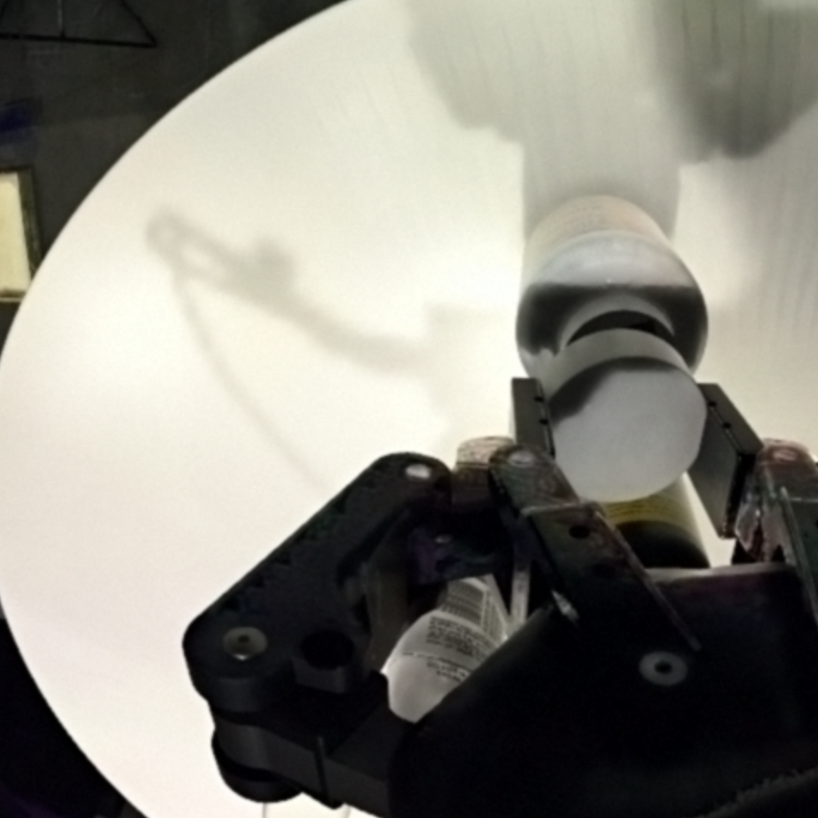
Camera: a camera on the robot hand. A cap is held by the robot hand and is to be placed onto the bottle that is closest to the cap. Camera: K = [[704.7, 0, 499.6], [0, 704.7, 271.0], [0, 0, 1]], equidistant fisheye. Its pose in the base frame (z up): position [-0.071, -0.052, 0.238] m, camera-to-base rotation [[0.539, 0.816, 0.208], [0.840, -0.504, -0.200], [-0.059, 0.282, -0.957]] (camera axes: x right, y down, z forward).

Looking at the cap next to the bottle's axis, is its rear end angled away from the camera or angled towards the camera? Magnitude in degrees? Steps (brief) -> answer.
If it were straight, the cap would be seen about 28° from end-on
It's seen about 32° from end-on
Its rear end leans 32 - 28 = 4° away from the camera, so its leading end points towards the camera
Final answer: 4° away
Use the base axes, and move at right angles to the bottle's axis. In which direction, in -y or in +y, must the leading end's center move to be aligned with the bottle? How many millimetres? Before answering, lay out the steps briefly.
Move right ≈ 3.7 mm, along [0.31, 0.95, 0.00]
Move away from the camera ≈ -3.4 mm, along [0.95, -0.31, 0.00]
y: 3.7 × 0.95 + -3.4 × -0.31 = 4.6 mm
Final answer: 4.6 mm +y
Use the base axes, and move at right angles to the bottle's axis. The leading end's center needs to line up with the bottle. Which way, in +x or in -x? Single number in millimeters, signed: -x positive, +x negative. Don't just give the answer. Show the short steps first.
Move right ≈ 3.7 mm, along [0.31, 0.95, 0.00]
Move away from the camera ≈ -3.4 mm, along [0.95, -0.31, 0.00]
x: 3.7 × 0.31 + -3.4 × 0.95 = -2.1 mm
Final answer: 2.1
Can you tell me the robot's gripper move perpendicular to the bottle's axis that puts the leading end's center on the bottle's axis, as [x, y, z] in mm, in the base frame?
[-2.1, 4.6, 0.0]
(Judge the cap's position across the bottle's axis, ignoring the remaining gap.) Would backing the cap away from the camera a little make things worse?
Yes
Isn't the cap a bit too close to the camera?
No
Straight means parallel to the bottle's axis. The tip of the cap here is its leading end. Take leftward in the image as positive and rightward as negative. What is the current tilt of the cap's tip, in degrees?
4°
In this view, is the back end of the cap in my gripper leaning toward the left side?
No
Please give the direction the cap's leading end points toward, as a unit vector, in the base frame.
[-0.09, -0.04, -1.00]
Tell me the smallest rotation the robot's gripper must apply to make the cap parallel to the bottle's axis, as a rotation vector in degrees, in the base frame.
[3, -5, 0]
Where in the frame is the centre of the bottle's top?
(621, 367)
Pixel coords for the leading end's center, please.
(613, 402)
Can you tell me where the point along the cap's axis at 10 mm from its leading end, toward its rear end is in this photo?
(621, 424)
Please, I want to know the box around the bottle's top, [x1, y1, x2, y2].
[561, 309, 680, 420]
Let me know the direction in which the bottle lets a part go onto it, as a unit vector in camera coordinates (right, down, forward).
[0.06, -0.28, 0.96]
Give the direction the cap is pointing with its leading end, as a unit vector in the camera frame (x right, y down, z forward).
[-0.03, -0.33, 0.94]
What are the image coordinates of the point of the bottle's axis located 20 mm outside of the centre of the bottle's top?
(630, 402)
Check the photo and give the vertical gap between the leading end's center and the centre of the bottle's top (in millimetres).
11.9
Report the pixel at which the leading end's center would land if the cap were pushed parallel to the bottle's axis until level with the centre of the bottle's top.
(609, 381)
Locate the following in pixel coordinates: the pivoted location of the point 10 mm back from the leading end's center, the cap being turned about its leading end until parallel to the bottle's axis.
(617, 422)
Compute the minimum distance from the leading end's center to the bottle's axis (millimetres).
5.0
